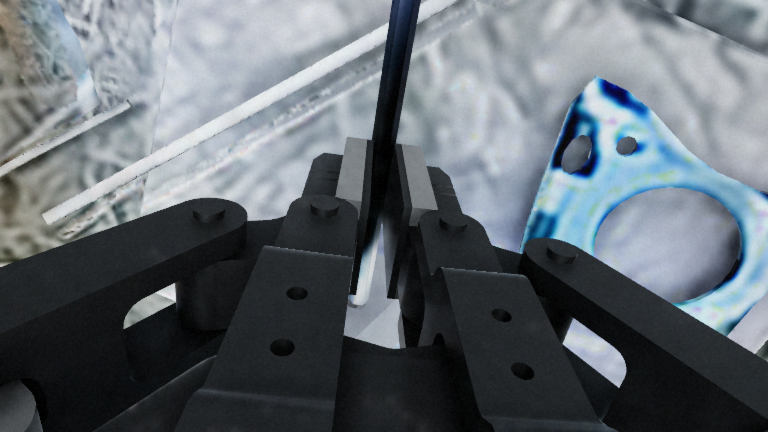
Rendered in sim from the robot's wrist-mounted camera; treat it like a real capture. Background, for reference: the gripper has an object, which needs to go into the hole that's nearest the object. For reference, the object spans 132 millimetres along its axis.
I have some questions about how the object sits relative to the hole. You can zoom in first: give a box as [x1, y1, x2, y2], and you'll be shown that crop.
[290, 230, 440, 380]
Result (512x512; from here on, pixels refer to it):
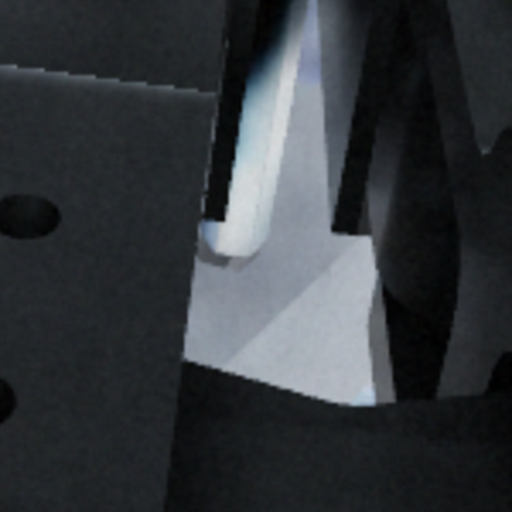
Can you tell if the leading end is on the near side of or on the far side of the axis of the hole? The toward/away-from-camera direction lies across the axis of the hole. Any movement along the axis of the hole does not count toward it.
Near side
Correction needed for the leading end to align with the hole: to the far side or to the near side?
Far side
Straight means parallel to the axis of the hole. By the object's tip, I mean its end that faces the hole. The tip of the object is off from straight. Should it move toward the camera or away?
toward
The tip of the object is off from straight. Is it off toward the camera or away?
away
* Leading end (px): (233, 234)
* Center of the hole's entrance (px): (221, 244)
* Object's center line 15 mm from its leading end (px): (254, 103)
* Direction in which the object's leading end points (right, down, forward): [-0.15, 0.83, 0.55]
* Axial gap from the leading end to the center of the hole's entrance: 5.6 mm
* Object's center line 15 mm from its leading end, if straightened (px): (283, 103)
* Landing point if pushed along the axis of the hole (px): (216, 281)
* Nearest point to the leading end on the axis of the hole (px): (238, 198)
